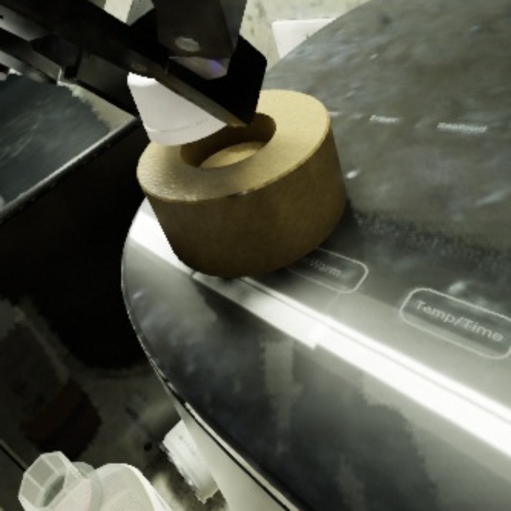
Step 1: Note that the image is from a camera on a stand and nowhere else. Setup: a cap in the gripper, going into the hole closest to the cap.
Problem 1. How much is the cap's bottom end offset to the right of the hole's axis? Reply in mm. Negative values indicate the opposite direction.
-7.6
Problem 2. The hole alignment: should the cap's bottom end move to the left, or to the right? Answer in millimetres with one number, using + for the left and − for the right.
-7.6
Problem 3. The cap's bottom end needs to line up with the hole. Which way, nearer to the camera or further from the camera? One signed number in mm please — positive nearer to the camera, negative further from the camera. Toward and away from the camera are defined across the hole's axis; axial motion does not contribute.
1.1
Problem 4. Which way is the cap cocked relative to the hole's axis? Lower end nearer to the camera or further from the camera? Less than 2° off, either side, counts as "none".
none
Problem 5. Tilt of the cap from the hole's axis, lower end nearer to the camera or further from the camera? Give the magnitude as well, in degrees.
nearer, 1°
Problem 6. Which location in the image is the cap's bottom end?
(193, 119)
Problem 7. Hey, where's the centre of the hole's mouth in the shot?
(226, 138)
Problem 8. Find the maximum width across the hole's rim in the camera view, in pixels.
101 px
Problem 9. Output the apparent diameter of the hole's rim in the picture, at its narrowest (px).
47 px
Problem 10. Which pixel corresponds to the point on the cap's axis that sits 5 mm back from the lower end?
(187, 105)
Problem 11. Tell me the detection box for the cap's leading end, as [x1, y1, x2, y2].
[149, 96, 239, 145]
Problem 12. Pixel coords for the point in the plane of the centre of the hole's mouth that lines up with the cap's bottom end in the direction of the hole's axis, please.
(203, 145)
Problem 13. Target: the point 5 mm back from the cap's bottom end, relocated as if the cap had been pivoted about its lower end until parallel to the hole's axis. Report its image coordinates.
(187, 105)
